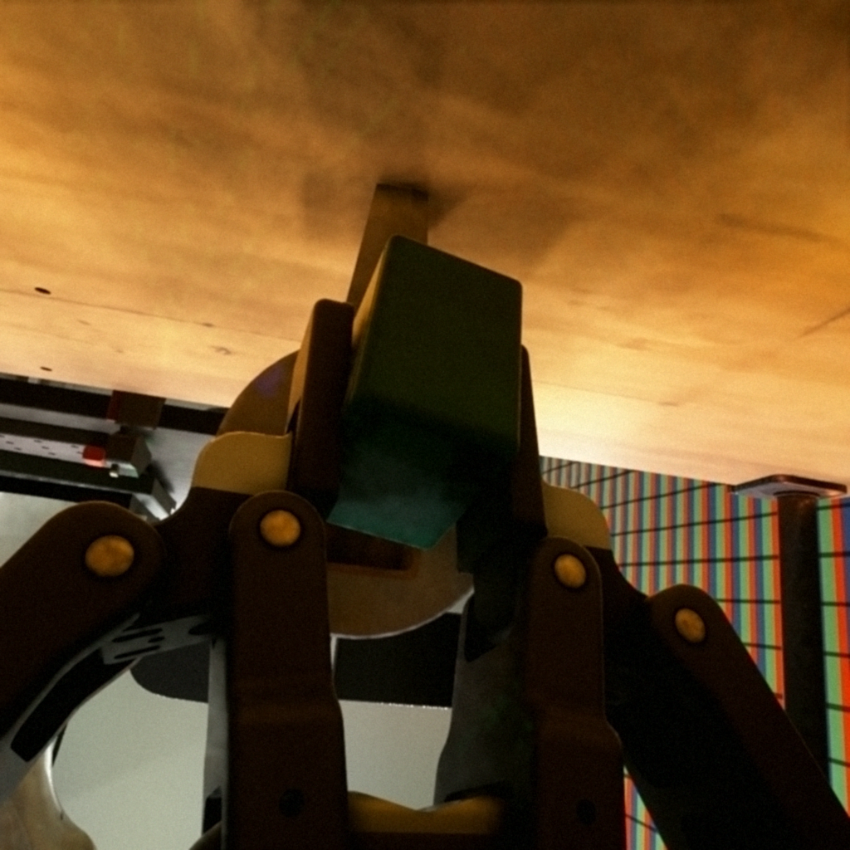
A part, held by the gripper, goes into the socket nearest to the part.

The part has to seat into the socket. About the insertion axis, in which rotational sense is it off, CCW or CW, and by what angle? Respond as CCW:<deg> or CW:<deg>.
CW:6
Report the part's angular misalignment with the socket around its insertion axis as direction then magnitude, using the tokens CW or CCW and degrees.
CW 6
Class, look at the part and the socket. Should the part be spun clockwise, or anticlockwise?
anticlockwise
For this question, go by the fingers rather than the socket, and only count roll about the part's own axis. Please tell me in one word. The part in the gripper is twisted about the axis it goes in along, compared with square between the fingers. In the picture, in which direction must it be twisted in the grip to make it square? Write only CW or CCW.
CCW
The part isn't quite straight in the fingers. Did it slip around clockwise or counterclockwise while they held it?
It slipped around clockwise, 7 degrees.
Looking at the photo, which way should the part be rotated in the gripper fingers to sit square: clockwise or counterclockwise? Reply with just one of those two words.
counterclockwise
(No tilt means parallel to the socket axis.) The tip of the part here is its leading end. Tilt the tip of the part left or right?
Right
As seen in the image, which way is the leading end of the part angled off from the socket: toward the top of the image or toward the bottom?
bottom
